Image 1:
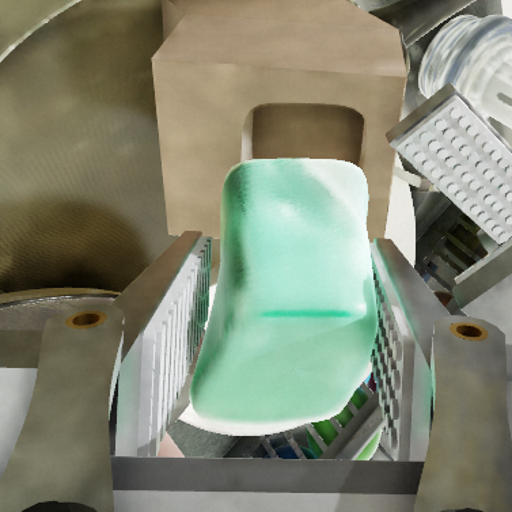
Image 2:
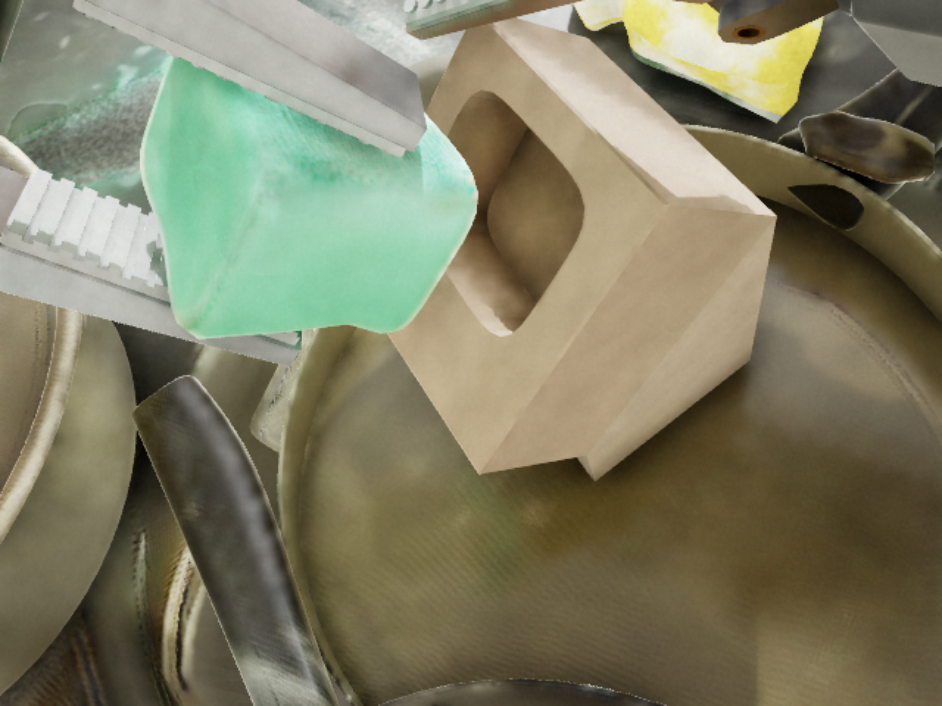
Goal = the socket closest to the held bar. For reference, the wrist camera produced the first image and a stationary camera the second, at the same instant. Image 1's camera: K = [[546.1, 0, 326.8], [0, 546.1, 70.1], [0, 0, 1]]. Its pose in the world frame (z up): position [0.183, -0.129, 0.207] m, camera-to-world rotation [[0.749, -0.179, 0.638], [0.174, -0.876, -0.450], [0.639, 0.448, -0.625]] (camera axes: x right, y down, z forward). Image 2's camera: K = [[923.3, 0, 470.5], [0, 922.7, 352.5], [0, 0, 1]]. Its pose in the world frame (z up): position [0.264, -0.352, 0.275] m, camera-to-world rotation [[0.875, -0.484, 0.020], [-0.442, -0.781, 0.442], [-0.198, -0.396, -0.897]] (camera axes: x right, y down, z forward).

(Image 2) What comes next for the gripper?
Swing the held bar's back end 5° away from the camera, pivoting on its leading end. Move the held bar 1 mm down in the image and 1 mm towards the camera. Then push it straight in.
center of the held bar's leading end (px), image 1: [292, 222]
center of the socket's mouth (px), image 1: [301, 164]
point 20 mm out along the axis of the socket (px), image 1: [295, 205]
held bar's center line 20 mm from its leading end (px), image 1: [288, 282]
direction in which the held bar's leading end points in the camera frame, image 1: [-0.01, -0.51, 0.86]
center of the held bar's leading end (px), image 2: [381, 199]
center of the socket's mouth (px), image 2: [491, 213]
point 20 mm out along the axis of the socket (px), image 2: [421, 207]
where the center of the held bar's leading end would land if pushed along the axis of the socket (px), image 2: [487, 208]
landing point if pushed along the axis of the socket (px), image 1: [301, 160]
